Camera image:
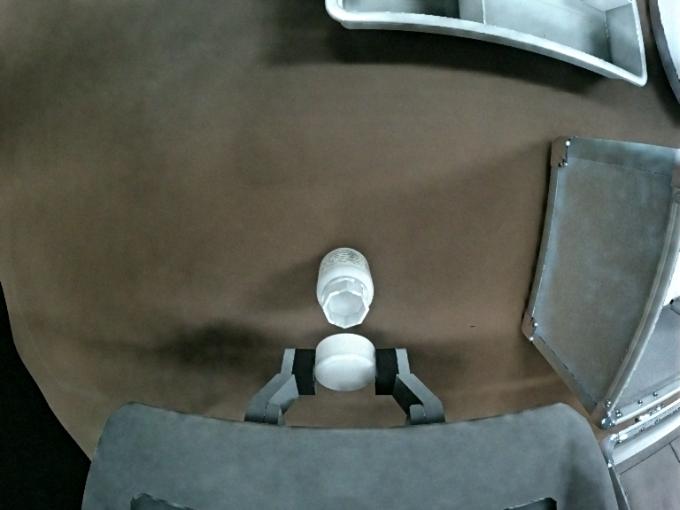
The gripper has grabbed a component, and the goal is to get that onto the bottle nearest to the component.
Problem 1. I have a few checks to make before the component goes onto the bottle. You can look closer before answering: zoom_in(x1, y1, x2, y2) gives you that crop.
zoom_in(270, 250, 440, 420)
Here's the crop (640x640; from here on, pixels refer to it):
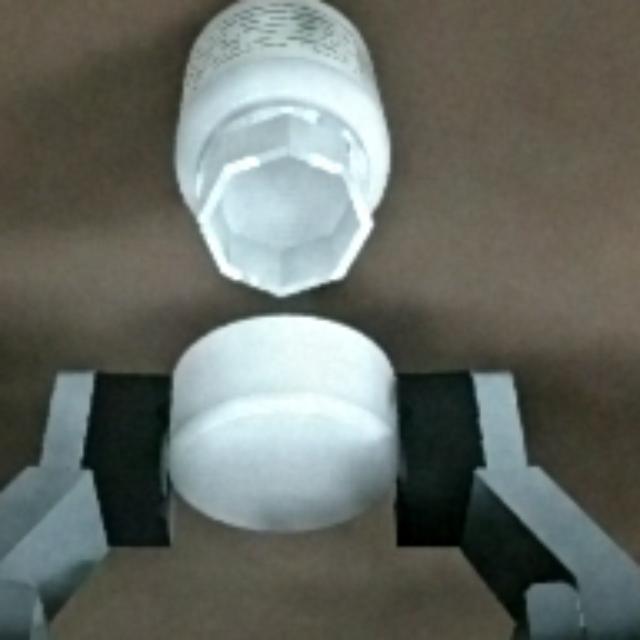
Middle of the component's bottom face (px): [283, 387]

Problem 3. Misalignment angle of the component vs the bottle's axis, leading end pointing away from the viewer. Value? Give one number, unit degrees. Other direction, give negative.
-12.8
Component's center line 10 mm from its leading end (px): [284, 447]

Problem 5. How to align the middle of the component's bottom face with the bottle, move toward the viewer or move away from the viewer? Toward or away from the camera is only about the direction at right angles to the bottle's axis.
Toward

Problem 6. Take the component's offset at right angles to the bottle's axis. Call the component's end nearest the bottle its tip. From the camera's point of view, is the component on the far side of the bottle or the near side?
The far side
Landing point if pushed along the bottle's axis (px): [281, 316]
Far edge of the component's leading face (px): [286, 452]
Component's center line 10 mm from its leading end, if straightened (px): [285, 435]
